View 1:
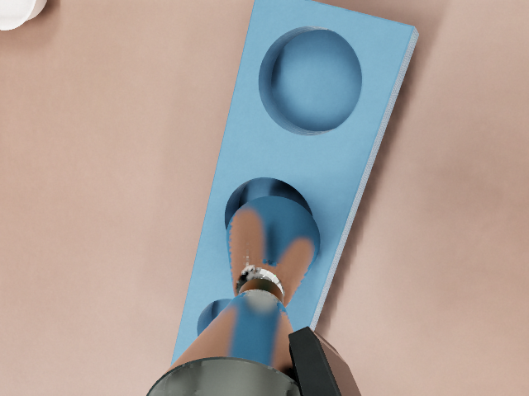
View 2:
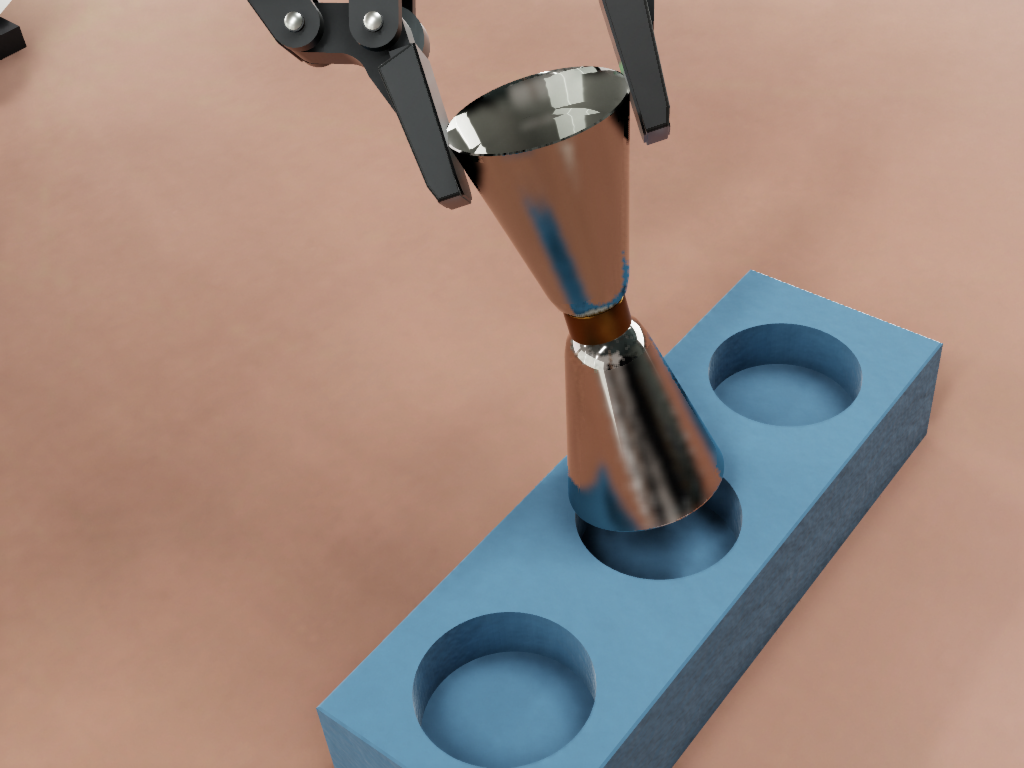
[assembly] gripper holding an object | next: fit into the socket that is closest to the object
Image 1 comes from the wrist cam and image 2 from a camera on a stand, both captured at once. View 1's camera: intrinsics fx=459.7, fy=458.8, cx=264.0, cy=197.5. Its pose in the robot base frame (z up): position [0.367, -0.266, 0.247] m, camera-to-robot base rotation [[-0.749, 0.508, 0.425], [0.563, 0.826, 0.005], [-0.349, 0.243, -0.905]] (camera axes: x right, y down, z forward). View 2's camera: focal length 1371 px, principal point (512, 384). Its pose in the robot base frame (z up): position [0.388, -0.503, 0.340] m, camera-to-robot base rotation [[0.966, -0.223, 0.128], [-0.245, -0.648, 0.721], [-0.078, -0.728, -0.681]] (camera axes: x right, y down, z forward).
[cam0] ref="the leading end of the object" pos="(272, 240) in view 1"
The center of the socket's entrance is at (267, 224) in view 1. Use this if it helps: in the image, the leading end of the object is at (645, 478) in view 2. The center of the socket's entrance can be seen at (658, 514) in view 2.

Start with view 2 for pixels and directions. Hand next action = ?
Tilt the object's tail end 12° right and 9° closer to the camera, pivoting on its leading end. Move the object 3.4 mm right and 6.7 mm closer to the camera. Then guide it straight in.
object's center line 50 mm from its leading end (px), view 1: (261, 294)
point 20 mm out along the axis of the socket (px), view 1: (253, 236)
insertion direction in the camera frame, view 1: [0.35, -0.24, 0.90]
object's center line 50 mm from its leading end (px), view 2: (603, 335)
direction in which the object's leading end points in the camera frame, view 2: [0.28, 0.80, 0.53]
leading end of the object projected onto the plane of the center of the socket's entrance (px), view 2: (646, 496)
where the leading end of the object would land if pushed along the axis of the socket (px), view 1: (278, 235)
